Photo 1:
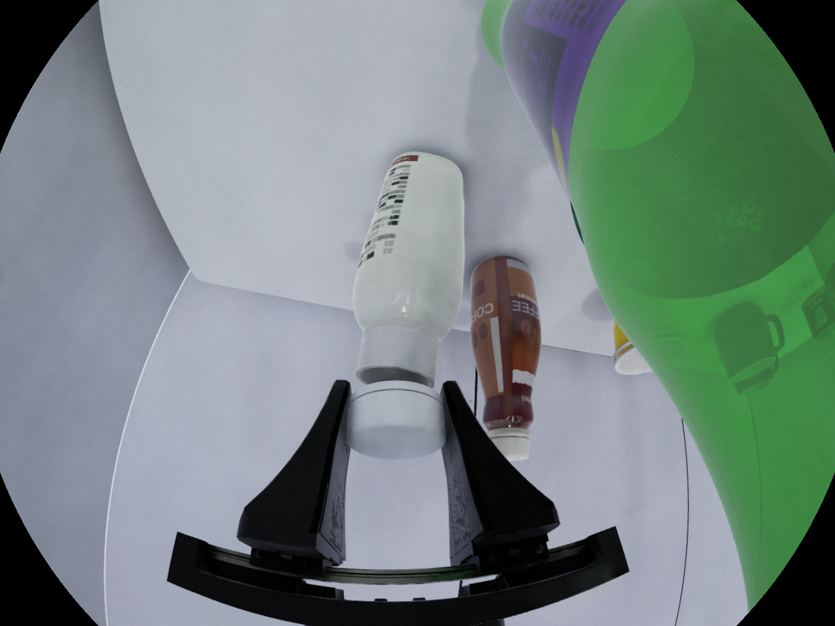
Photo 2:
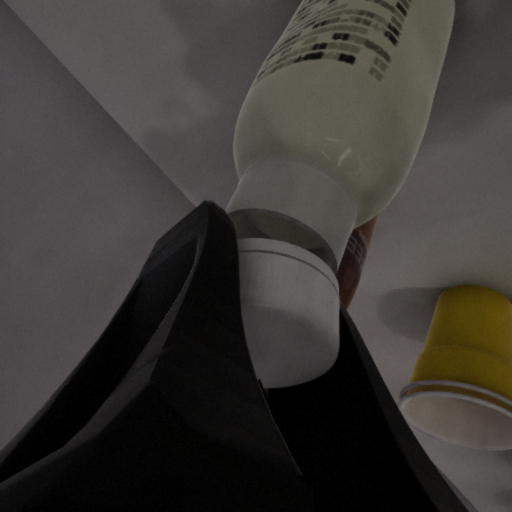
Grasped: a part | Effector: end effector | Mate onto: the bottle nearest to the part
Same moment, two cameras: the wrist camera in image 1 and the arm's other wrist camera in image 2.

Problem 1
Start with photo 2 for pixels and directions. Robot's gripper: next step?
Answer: Tilt the part's tail end 14 degrees left and 9 degrees farther from the camera, pivoting on its leading end. Shift the part 2.3 mm closer to the camera. Then guide it straight on.
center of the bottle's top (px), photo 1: x=394, y=381
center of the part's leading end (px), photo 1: x=395, y=406
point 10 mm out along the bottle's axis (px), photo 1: x=391, y=403
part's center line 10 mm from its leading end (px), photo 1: x=395, y=428
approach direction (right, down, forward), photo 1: [0.10, -0.84, 0.53]
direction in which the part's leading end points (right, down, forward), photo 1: [-0.04, -0.69, 0.73]
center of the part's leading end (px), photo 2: x=260, y=291
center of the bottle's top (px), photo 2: x=274, y=254
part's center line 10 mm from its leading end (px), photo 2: x=257, y=324
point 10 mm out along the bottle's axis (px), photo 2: x=261, y=284
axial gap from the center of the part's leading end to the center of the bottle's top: 10.6 mm
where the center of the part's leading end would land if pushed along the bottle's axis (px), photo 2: x=274, y=259
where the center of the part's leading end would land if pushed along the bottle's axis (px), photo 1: x=398, y=382
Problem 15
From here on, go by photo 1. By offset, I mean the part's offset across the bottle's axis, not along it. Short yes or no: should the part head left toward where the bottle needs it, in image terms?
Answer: Yes
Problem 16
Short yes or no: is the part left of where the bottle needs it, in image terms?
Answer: No
